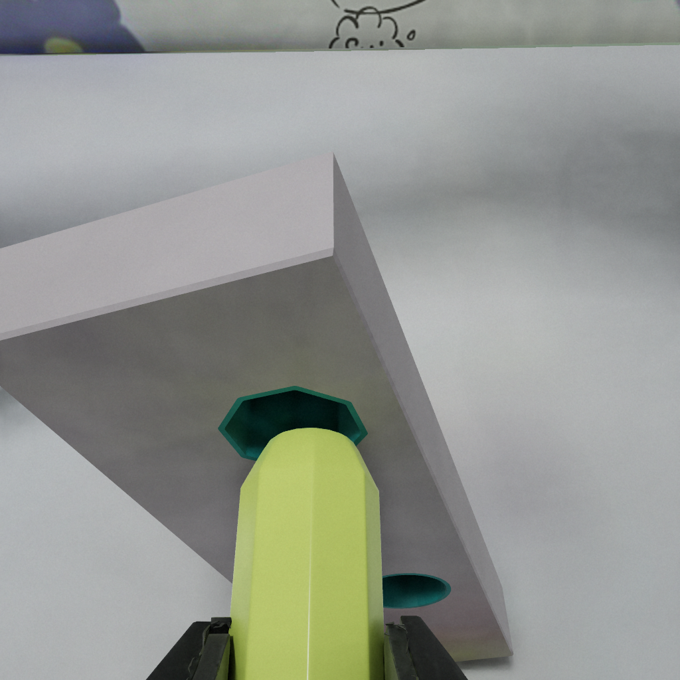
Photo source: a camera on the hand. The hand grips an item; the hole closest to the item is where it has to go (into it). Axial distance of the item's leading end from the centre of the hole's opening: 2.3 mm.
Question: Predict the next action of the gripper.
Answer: Swing the item's tail end 7° towards the camera, pivoting on its leading end. Shift the item 0.0028 m left. Then slide it straight in.
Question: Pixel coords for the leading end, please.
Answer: (311, 445)
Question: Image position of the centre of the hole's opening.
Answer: (293, 431)
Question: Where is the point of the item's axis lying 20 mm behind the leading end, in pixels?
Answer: (308, 583)
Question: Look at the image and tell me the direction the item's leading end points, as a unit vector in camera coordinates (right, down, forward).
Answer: [0.00, -0.83, 0.56]
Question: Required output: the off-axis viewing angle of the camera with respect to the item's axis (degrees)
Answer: 65
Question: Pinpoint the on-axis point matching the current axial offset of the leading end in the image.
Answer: (292, 443)
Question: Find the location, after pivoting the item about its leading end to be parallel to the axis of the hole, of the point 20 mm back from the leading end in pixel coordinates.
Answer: (308, 576)
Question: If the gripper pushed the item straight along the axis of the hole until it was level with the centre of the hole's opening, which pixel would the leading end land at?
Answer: (311, 433)
